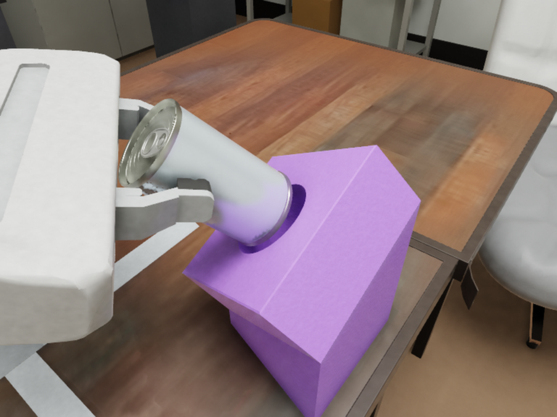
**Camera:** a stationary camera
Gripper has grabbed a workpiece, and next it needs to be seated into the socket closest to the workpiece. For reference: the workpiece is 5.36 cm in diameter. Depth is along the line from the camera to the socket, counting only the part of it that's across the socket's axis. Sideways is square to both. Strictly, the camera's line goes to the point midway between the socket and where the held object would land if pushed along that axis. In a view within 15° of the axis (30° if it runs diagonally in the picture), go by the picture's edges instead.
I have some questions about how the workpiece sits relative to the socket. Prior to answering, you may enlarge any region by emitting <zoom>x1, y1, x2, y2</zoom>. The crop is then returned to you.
<zoom>120, 50, 410, 340</zoom>
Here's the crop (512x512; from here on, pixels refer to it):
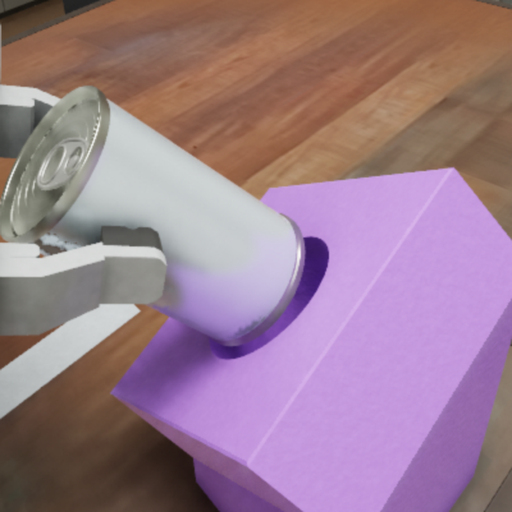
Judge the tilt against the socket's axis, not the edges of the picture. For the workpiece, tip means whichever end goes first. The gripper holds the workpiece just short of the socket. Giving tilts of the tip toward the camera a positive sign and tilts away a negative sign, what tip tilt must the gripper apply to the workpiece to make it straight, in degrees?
+13°
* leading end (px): (252, 279)
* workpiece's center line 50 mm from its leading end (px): (146, 218)
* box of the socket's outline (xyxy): [209, 236, 329, 359]
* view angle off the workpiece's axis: 54 degrees
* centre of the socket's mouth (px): (267, 295)
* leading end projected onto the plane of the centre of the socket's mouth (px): (266, 292)
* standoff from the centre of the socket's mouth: 7.9 mm
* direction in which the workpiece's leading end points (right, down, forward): [0.68, 0.40, 0.61]
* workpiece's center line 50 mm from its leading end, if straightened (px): (156, 187)
